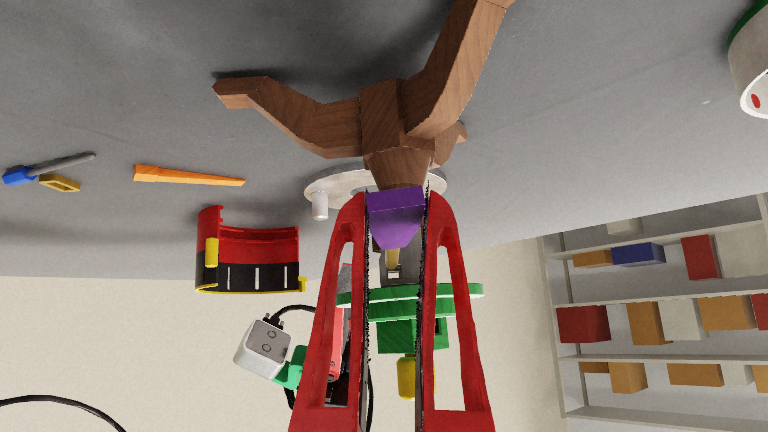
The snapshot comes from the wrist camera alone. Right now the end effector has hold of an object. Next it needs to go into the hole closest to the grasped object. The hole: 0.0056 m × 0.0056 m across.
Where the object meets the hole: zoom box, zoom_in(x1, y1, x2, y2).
zoom_in(350, 220, 450, 320)
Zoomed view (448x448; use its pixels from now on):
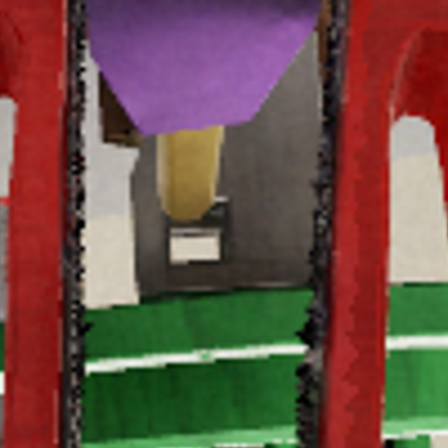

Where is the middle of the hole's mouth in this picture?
[198, 231]

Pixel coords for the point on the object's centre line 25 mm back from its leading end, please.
[189, 124]

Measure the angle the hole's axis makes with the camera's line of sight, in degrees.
6.6

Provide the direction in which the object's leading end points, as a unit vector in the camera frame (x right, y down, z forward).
[0.00, 0.34, 0.94]

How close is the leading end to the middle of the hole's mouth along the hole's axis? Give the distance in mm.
Can't tell exactly from nearly end-on: roughly 8 to 29 mm. A side view would settle it.

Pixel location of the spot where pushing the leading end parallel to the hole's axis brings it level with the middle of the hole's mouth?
[183, 210]

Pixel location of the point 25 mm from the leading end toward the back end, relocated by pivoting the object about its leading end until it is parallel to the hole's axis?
[188, 157]

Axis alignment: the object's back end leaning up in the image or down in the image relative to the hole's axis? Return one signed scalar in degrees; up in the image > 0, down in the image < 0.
6.5

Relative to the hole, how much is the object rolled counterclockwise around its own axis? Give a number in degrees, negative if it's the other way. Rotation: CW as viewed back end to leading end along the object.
5.2

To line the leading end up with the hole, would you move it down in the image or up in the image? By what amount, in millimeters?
2.1 mm down

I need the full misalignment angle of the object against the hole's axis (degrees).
6.5
